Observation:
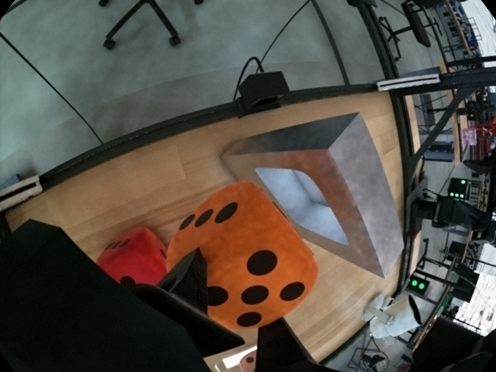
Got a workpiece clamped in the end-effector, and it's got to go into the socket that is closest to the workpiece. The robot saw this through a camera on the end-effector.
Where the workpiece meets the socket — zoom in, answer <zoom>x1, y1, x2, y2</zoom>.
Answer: <zoom>130, 100, 400, 370</zoom>
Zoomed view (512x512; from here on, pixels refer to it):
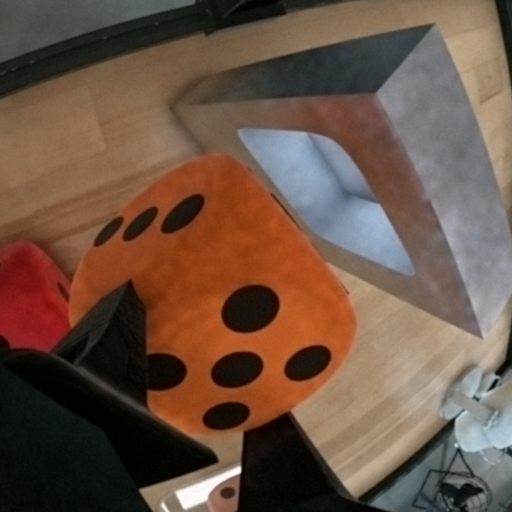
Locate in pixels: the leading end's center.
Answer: (297, 229)
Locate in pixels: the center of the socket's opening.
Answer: (322, 199)
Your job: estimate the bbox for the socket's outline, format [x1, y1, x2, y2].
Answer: [230, 127, 422, 282]
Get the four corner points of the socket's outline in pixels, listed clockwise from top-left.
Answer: (230, 127), (337, 134), (422, 282), (313, 234)
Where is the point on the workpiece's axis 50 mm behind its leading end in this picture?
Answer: (194, 308)
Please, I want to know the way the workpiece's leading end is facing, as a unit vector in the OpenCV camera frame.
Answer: [0.78, -0.62, -0.01]
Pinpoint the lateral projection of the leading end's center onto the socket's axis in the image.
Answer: (287, 238)
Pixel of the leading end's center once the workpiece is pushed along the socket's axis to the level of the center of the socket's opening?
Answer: (337, 185)
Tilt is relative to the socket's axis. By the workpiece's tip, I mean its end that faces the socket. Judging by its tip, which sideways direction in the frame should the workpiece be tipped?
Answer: Left
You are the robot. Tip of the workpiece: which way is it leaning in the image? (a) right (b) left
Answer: a
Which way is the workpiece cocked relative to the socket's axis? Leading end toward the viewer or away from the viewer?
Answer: Toward
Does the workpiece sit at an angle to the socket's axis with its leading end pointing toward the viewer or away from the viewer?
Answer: Toward
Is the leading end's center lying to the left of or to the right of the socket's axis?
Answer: Right
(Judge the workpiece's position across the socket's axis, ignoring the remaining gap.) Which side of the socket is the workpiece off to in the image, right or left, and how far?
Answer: Right, 0.8 mm
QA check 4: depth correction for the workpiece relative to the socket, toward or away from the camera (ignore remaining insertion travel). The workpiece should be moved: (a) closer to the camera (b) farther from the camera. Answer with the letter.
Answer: b
